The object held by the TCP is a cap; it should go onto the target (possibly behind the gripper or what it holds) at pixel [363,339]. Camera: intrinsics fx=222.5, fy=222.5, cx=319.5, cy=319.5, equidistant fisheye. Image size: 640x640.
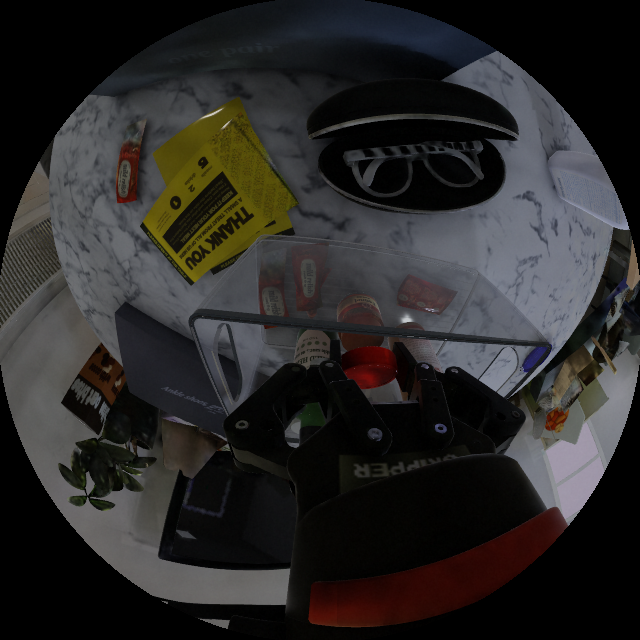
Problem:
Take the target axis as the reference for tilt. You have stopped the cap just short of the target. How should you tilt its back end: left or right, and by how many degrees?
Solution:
Right, 3°

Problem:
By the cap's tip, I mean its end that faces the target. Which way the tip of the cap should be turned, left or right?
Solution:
It should be turned to the left.

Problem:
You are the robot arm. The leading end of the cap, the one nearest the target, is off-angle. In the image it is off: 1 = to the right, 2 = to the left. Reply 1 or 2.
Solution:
1

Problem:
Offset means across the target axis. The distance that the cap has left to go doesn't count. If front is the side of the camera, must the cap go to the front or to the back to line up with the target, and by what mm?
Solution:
To the back, 15.7 mm.

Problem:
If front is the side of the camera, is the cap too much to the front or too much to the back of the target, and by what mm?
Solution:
Too much to the front, 15.7 mm.

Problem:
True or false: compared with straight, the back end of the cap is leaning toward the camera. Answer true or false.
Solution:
false

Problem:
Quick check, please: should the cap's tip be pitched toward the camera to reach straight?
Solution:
No
